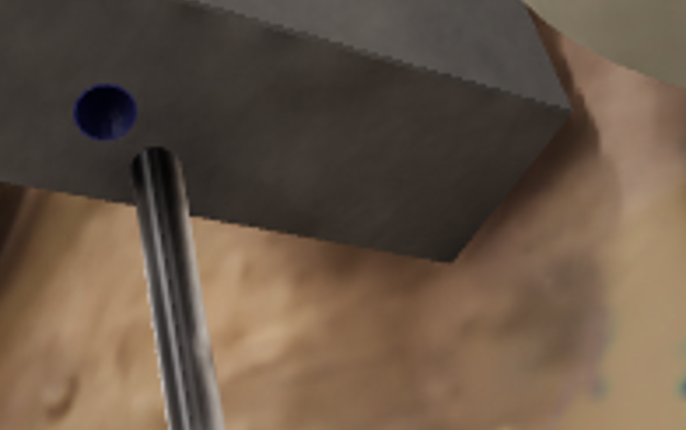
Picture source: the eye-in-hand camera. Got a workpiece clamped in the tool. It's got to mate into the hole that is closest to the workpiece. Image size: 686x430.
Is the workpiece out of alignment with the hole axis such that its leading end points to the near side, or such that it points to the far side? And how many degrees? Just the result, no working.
Near side, 1 degree
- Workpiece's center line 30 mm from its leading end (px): x=184, y=355
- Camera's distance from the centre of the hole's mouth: 14.0 cm
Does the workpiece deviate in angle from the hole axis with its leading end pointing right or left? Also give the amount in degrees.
Right, 3 degrees
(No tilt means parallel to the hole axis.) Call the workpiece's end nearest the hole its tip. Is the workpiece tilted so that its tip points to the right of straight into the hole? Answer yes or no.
yes
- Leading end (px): x=154, y=162
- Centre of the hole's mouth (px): x=105, y=113
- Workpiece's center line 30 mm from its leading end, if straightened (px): x=197, y=349
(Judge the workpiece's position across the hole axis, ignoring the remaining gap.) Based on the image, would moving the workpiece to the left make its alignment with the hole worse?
No
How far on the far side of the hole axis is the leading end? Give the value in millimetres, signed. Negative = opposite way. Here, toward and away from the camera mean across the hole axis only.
4.2
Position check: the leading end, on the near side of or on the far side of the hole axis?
Far side
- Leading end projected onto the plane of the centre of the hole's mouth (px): x=147, y=132
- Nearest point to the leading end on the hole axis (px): x=111, y=143
